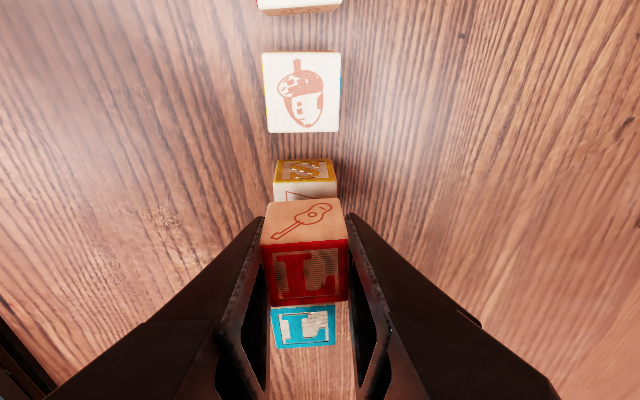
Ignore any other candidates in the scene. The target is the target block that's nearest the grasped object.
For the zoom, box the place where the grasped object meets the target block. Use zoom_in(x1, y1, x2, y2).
zoom_in(240, 150, 390, 300)
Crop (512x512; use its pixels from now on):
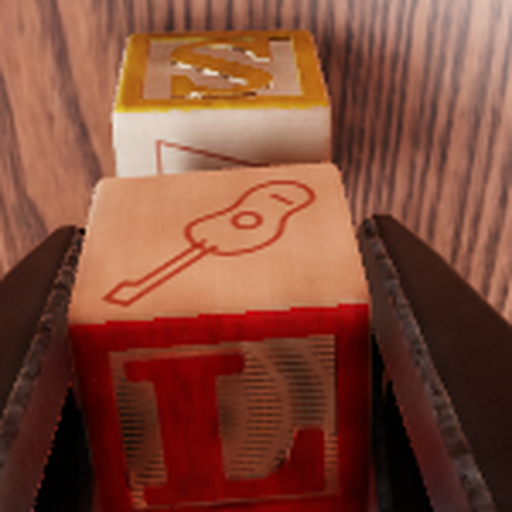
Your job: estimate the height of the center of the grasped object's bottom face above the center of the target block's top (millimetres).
13 mm
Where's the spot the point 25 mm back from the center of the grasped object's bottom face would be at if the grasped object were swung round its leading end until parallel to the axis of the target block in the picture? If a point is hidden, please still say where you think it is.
(228, 401)
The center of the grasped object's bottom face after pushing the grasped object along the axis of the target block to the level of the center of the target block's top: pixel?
(224, 213)
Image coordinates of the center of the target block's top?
(225, 204)
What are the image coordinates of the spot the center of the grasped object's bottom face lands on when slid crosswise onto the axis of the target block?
(226, 257)
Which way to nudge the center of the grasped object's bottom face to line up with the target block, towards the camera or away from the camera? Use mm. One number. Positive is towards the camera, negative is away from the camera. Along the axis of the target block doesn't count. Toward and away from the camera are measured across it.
2
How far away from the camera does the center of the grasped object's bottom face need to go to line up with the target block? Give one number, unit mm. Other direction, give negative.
-2
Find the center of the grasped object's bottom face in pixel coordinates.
(225, 267)
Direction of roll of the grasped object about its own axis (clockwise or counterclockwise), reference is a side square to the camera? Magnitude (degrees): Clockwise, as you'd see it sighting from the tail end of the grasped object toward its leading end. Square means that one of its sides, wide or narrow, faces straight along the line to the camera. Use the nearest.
Counterclockwise, 3 degrees
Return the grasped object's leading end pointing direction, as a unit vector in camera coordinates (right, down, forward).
[-0.06, -0.47, 0.88]
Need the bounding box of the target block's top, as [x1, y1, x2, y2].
[109, 105, 333, 293]
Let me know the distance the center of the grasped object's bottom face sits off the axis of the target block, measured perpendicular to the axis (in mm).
2 mm
